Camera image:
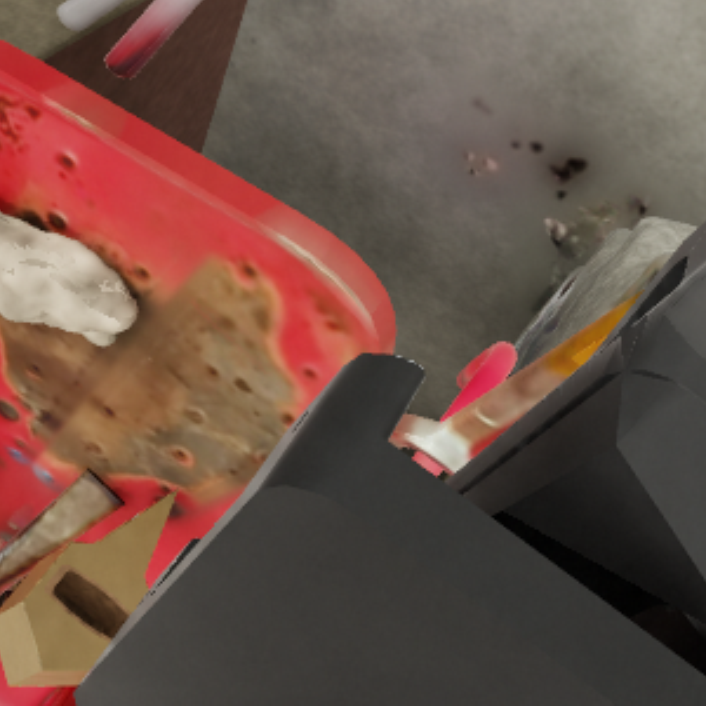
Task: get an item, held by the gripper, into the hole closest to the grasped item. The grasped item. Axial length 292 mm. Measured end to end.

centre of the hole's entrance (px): (91, 604)
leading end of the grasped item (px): (416, 467)
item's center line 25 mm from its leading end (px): (443, 450)

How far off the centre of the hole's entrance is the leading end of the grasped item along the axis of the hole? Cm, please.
Can't tell exactly at this size: probably 22.60 to 28.40 cm. A closer look would settle it.
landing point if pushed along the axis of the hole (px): (84, 628)
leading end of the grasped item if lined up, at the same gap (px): (419, 436)

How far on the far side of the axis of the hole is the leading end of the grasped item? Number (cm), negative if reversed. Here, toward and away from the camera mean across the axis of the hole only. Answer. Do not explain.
-0.59

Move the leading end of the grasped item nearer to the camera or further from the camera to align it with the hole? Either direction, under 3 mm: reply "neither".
further

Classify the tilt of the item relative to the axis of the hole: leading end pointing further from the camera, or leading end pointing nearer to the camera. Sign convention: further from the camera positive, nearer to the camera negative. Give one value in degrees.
+18
